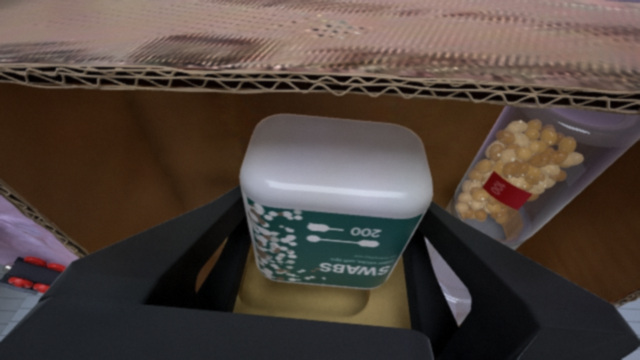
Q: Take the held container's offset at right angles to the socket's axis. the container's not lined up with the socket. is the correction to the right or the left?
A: to the left
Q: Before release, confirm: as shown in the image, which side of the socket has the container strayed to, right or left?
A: Right
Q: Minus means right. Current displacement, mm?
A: -9.6 mm
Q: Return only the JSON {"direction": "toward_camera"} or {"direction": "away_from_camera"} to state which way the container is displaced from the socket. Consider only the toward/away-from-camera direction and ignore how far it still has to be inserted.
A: {"direction": "away_from_camera"}
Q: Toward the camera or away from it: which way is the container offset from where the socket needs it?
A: Away
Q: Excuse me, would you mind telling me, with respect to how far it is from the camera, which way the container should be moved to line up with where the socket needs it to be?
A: Nearer the camera
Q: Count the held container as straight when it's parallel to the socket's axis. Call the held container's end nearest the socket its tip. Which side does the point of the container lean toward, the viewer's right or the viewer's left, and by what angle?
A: The viewer's left, 3°
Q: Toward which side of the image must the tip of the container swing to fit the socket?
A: Right
